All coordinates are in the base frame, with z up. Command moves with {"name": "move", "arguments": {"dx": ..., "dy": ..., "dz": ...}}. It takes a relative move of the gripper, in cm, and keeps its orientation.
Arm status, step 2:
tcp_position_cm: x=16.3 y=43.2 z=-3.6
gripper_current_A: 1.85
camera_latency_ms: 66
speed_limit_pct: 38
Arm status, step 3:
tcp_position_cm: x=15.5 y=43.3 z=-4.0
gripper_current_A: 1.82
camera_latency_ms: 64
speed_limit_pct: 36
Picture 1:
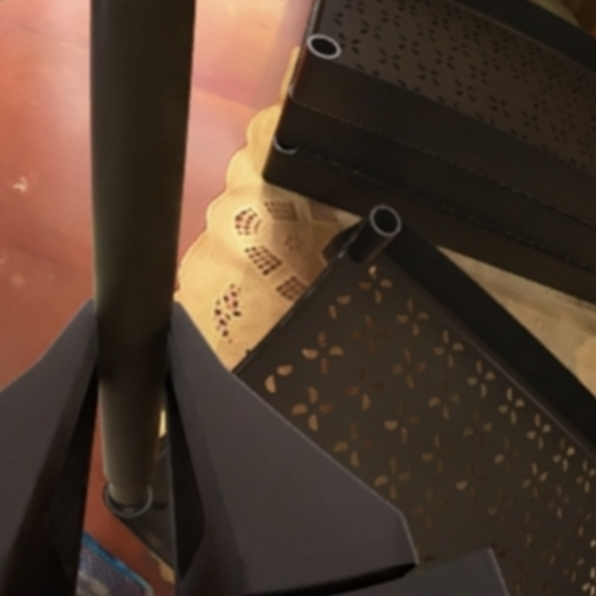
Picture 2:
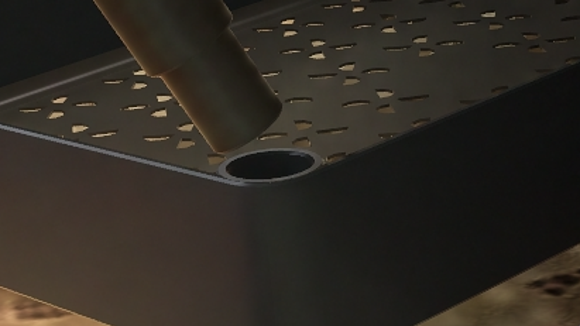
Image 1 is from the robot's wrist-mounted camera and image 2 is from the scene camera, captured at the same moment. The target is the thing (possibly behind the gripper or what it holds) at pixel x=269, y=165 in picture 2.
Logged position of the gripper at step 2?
x=16.3 y=43.2 z=-3.6
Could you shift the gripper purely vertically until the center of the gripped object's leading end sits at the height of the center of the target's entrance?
{"name": "move", "arguments": {"dx": 0.0, "dy": 0.0, "dz": -0.6}}
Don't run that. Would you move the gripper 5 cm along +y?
{"name": "move", "arguments": {"dx": 0.0, "dy": 5.0, "dz": 0.0}}
